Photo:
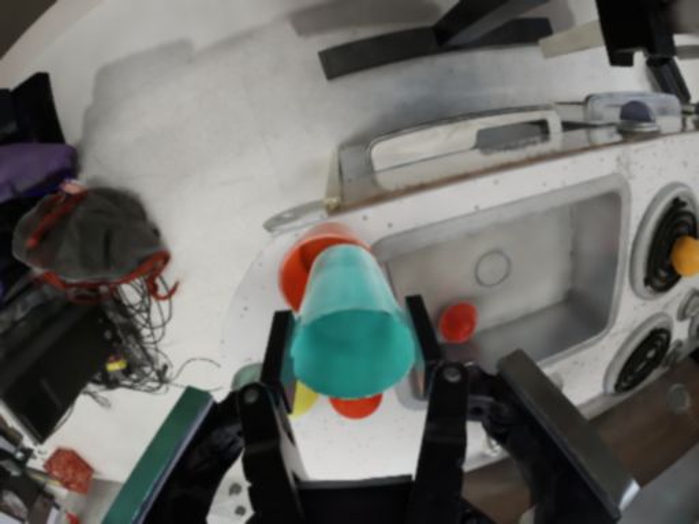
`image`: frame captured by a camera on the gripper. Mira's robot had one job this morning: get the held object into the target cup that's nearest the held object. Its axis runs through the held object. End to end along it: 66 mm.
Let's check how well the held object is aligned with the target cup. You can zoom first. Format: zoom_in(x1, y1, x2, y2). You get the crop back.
zoom_in(180, 130, 450, 400)
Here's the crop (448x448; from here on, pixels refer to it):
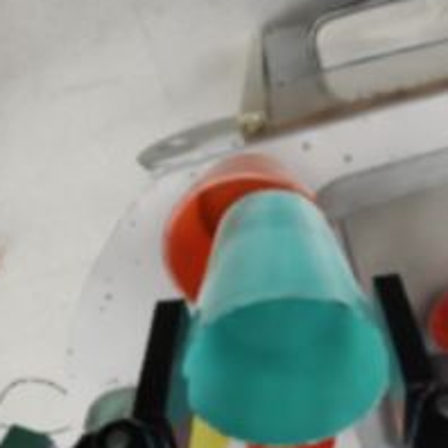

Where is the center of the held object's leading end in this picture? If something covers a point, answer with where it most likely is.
x=272, y=239

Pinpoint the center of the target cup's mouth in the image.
x=248, y=254

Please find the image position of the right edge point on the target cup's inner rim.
x=328, y=253

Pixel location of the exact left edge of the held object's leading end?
x=216, y=241

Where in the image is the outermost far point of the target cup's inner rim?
x=250, y=320

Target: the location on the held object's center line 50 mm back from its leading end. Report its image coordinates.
x=281, y=337

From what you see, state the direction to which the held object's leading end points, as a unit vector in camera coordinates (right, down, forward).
[-0.06, -0.45, 0.89]

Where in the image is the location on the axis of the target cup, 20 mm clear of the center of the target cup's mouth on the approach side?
x=247, y=286

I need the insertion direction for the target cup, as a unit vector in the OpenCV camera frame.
[-0.04, -0.41, 0.91]

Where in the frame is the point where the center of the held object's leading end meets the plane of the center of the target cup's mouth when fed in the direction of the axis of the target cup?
x=272, y=238

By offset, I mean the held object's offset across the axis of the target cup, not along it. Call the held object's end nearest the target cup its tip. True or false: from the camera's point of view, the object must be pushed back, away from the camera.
True

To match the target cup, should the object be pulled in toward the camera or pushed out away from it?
Pushed out

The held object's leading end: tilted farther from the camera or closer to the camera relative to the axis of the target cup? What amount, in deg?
Closer, 2°

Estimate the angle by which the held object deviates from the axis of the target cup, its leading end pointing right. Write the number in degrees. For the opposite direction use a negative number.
-1

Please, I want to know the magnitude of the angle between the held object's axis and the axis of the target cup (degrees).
3°
